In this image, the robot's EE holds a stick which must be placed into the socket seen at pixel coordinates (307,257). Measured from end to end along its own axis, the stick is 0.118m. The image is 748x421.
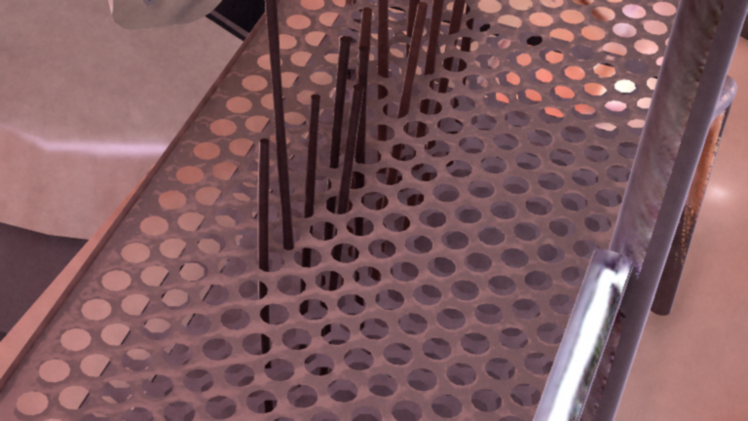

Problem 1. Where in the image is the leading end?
x=288, y=246
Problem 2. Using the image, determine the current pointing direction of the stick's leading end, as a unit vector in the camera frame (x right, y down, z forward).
[0.03, 0.79, 0.61]
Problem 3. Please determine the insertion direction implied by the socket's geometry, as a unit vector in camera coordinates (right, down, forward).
[-0.06, 0.73, 0.68]
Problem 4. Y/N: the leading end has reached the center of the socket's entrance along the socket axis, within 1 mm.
Yes
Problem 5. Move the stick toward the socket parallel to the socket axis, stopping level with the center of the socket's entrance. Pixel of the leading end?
x=288, y=247
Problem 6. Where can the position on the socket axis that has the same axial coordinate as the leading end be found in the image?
x=307, y=256
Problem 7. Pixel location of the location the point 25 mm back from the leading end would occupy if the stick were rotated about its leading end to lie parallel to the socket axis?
x=291, y=181
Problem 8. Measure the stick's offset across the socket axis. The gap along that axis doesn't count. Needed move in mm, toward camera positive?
3.7 mm
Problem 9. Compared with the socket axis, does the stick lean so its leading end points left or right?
Right
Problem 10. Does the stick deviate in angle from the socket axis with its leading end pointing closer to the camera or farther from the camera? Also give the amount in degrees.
5° closer
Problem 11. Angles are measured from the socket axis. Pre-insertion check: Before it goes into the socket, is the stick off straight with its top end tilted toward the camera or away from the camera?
Its top end is tilted 5° away from the camera.
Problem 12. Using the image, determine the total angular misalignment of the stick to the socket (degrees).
7
